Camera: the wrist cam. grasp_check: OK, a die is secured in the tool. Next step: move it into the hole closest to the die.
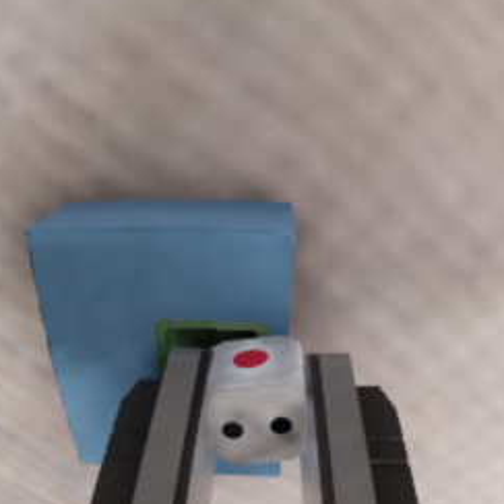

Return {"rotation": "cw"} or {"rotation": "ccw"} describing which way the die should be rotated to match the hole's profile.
{"rotation": "cw"}
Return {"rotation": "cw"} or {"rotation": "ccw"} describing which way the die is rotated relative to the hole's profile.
{"rotation": "ccw"}
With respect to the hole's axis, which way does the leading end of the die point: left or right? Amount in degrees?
Left, 1 degree
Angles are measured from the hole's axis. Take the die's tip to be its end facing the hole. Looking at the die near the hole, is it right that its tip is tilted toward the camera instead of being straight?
No
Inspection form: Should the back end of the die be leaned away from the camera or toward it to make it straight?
The back end should be leaned 3° away from the camera.
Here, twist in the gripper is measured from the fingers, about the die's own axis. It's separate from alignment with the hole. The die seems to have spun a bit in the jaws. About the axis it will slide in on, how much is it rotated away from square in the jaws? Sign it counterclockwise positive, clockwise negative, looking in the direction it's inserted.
9°
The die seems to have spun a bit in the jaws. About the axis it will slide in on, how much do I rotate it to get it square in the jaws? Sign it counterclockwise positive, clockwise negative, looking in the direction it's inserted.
-9°
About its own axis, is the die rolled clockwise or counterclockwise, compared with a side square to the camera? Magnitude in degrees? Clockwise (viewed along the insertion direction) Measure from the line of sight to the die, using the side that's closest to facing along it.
Counterclockwise, 9 degrees
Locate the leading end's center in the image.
[258, 375]
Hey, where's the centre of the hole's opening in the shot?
[212, 369]
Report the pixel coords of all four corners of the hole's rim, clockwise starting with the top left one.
[163, 327], [259, 330], [257, 406], [171, 402]
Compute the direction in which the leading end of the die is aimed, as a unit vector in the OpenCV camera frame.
[-0.03, -0.46, 0.89]
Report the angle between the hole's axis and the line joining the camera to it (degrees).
35 degrees
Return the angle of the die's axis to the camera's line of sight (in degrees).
33 degrees
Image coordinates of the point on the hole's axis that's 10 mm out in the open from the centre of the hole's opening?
[205, 402]
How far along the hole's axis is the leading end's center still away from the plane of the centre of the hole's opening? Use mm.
2 mm
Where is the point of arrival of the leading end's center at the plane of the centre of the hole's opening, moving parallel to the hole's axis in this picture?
[258, 370]
